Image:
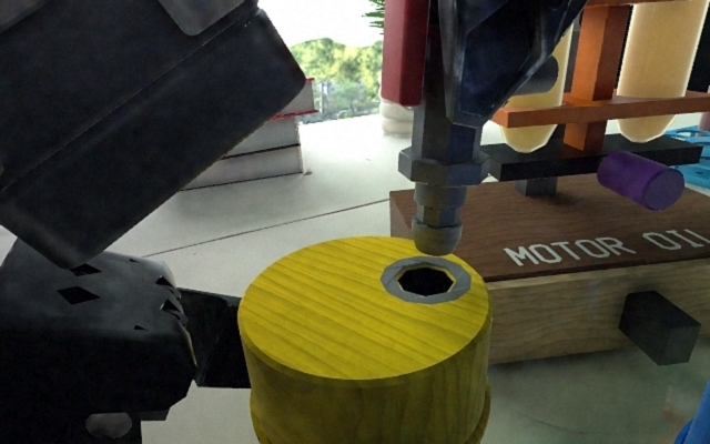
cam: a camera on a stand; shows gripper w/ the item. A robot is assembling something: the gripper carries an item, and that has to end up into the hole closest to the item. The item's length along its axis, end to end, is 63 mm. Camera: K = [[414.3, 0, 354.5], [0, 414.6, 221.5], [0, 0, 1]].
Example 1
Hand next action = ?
Swing the item's tail end 4.3° left and 2.2° toward the camera, pivoting on its bottom. Shift the item 2.0 mm left and 3.1 mm toward the camera. Then guide it straight in.
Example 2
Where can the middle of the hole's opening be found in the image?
[425, 277]
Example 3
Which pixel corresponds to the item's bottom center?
[434, 248]
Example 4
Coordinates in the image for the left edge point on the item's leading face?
[413, 246]
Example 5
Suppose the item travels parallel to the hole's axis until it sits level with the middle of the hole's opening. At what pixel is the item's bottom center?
[433, 271]
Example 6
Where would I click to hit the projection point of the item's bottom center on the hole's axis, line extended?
[425, 253]
